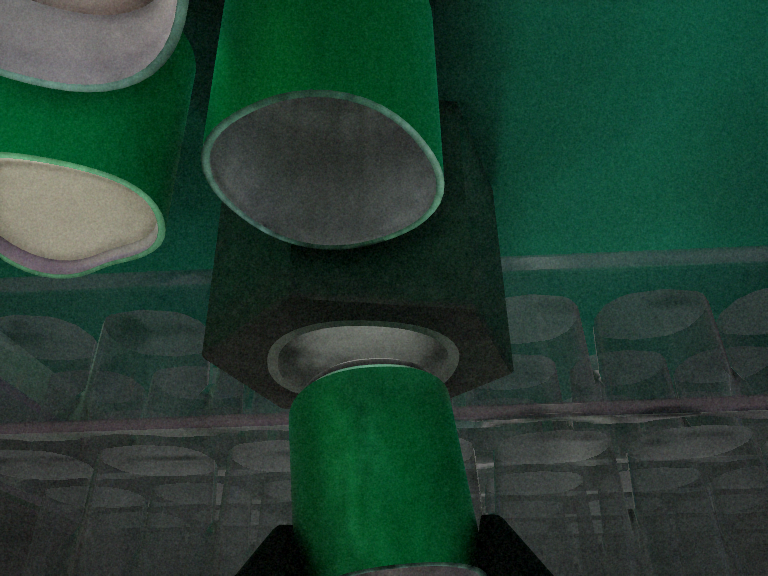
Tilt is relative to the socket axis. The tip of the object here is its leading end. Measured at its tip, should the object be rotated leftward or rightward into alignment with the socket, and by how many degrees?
Rightward, 6°
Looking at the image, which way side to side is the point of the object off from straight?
Left
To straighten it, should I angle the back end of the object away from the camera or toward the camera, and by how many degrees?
Away from the camera, 11 degrees
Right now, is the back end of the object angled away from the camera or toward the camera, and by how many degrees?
Toward the camera, 11 degrees
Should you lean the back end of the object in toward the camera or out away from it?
away
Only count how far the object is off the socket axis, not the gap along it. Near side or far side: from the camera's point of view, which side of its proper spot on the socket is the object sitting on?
Far side
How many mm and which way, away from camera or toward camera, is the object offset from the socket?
4.6 mm away from the camera.
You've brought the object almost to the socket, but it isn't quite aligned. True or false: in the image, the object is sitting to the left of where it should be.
False
